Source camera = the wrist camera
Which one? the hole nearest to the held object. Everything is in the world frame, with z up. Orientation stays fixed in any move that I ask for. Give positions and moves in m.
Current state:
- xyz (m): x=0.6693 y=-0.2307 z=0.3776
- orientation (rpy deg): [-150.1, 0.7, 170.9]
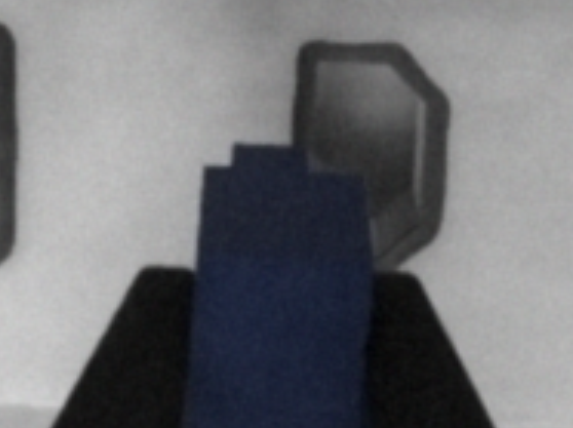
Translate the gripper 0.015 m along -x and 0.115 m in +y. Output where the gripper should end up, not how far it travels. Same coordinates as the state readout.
x=0.6543 y=-0.1157 z=0.3776
